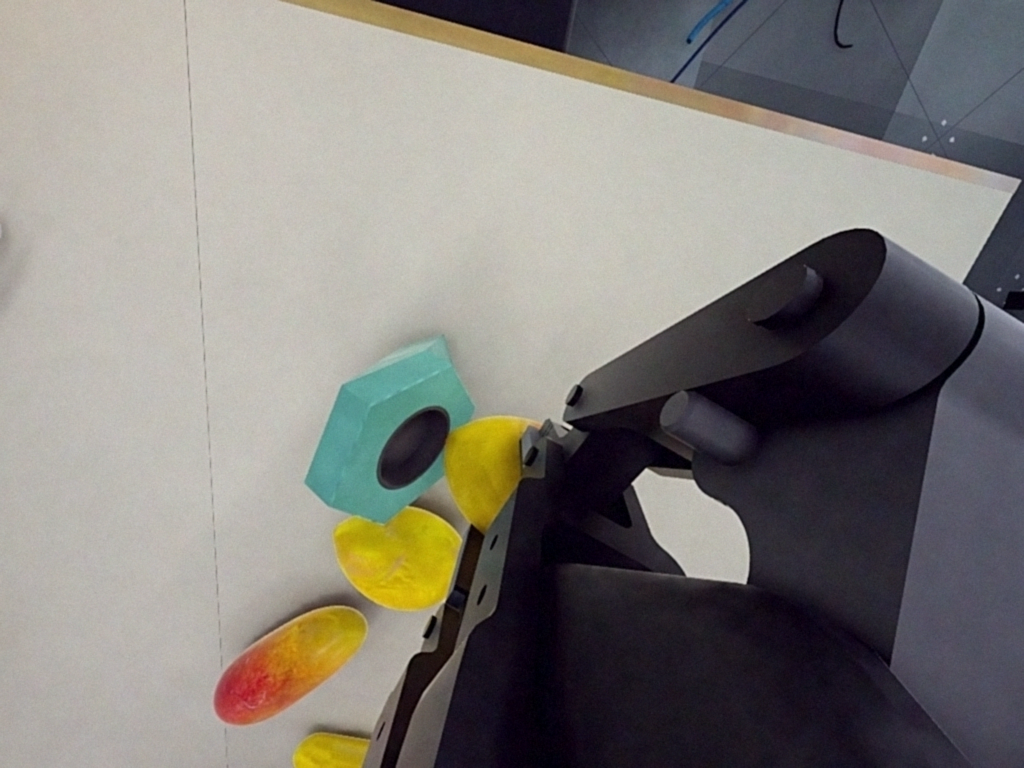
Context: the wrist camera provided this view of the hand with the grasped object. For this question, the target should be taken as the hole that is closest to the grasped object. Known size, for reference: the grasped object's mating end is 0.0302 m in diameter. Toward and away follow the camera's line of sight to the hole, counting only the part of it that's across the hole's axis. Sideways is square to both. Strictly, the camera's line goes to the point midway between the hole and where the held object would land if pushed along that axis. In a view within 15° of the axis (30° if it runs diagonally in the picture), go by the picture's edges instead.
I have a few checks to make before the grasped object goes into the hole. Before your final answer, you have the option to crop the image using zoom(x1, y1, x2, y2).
zoom(310, 320, 540, 550)
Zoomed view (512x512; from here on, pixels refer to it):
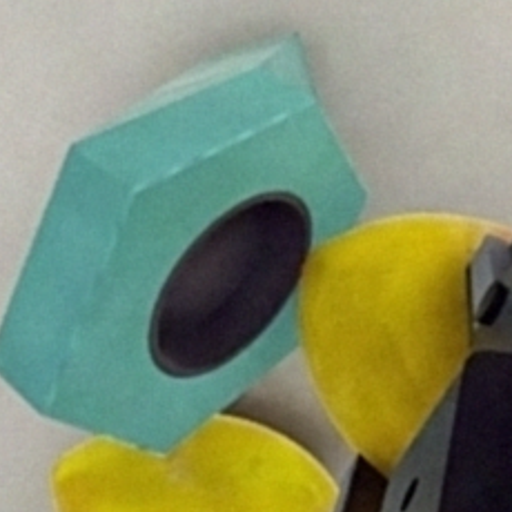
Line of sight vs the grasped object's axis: 66°
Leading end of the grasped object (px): [310, 255]
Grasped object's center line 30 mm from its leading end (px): [434, 339]
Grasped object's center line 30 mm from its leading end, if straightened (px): [431, 335]
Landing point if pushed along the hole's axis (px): [292, 244]
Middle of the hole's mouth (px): [238, 284]
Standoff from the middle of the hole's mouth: 4.9 mm
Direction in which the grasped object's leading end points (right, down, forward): [-0.82, -0.46, 0.33]
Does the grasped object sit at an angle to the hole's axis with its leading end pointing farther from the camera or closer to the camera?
Closer
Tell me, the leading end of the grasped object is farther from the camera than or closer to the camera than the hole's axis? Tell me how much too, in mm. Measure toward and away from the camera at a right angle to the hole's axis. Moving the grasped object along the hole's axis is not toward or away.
Farther, 7.3 mm
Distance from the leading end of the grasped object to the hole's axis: 14.0 mm
